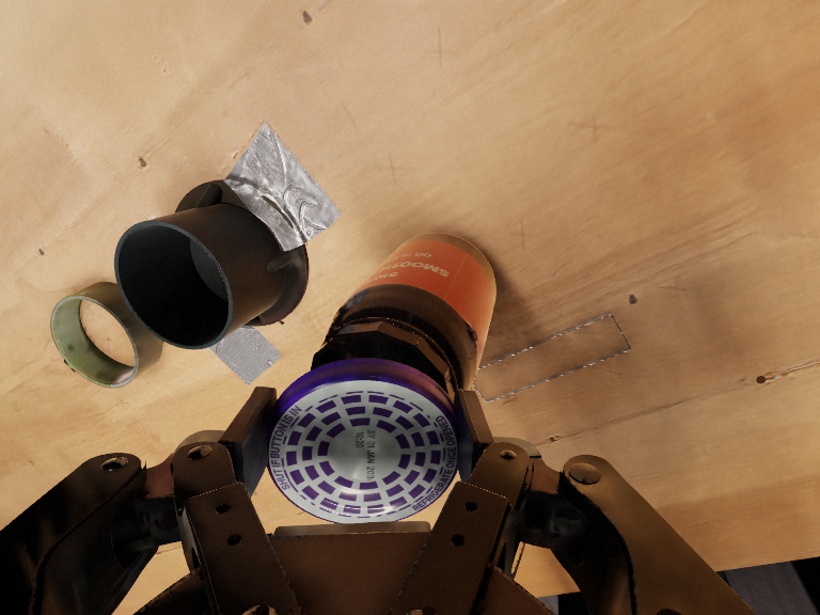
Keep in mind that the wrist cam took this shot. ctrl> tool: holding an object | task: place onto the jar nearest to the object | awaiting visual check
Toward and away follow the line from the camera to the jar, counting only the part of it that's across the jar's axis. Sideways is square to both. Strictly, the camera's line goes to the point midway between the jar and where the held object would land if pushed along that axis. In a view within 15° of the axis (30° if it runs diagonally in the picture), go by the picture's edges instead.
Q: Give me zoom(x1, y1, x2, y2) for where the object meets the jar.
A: zoom(190, 250, 530, 590)
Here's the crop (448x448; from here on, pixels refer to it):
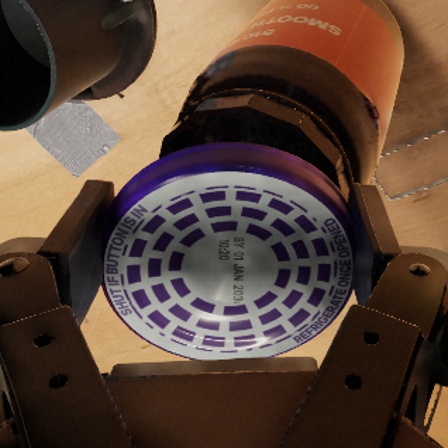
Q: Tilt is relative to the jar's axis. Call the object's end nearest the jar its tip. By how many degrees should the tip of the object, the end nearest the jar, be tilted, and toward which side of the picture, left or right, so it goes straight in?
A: 17° to the right
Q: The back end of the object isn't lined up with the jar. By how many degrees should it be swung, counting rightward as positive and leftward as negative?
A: -17°
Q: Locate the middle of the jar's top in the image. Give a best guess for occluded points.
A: [246, 195]
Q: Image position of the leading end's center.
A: [231, 248]
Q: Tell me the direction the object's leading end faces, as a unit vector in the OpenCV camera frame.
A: [-0.06, -0.43, 0.90]
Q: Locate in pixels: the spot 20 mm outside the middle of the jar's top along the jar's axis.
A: [223, 236]
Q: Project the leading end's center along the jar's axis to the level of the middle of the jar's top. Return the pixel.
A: [258, 197]
